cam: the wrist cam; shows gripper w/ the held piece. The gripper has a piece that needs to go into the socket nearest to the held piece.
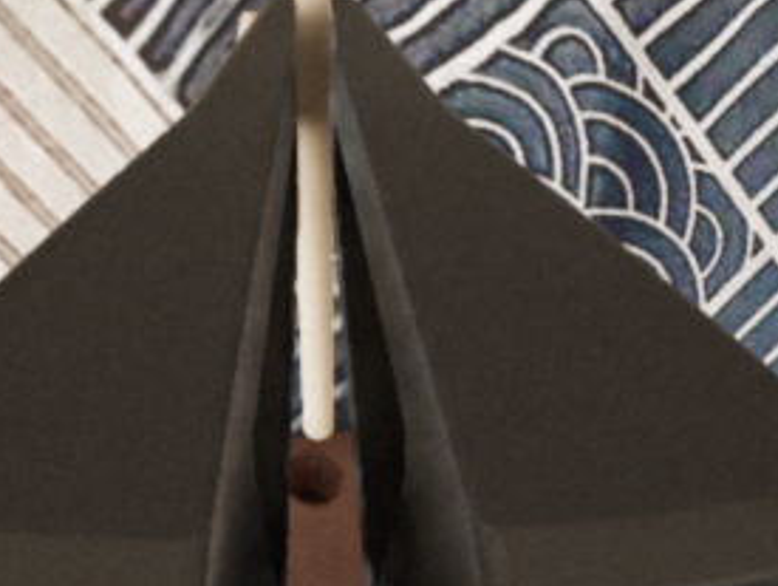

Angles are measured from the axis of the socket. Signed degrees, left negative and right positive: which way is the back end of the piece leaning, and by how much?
-9°
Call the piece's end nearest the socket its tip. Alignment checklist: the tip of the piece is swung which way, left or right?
right
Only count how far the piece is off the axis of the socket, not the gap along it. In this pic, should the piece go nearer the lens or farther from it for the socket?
Nearer
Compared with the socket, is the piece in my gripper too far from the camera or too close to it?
It's too far from the camera.
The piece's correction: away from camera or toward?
Toward the camera.
